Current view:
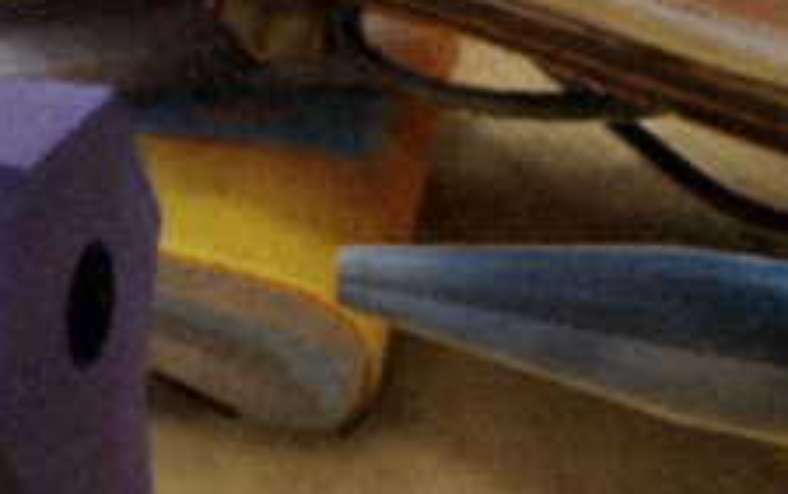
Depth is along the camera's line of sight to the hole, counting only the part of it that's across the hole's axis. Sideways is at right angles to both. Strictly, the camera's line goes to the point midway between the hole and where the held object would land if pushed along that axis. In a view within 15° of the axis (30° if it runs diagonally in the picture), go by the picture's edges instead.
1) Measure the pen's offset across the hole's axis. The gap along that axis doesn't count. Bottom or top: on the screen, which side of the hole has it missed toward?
top
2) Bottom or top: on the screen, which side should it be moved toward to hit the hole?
bottom
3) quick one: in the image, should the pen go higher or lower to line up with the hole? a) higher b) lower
b
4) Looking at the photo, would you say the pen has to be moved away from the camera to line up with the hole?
No
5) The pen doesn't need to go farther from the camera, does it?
No, it doesn't.
